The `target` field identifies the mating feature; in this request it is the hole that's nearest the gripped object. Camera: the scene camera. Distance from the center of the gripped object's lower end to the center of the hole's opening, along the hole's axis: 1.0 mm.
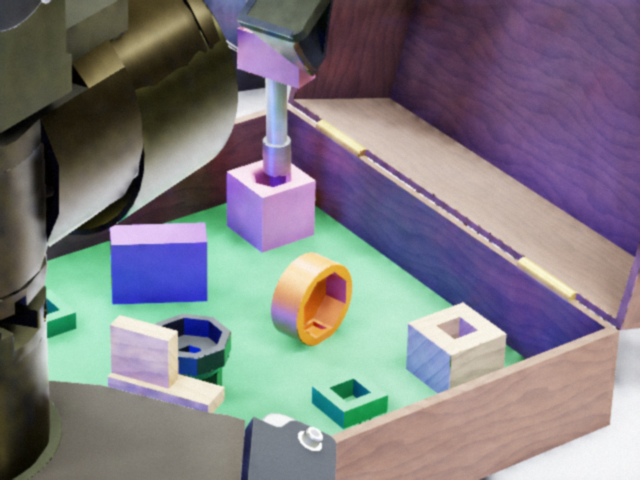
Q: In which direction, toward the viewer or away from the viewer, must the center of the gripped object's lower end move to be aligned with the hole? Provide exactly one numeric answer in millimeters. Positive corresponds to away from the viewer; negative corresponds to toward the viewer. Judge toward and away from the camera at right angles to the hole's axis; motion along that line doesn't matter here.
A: -3.0

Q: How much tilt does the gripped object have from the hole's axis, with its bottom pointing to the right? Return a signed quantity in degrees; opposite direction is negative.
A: 1

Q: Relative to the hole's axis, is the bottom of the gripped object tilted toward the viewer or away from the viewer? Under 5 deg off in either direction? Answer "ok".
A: ok
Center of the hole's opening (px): (271, 175)
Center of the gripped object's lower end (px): (277, 170)
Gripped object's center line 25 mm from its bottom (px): (276, 115)
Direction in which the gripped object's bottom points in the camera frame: [0.00, 0.85, 0.52]
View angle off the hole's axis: 61 deg
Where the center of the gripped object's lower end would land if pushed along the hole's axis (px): (277, 172)
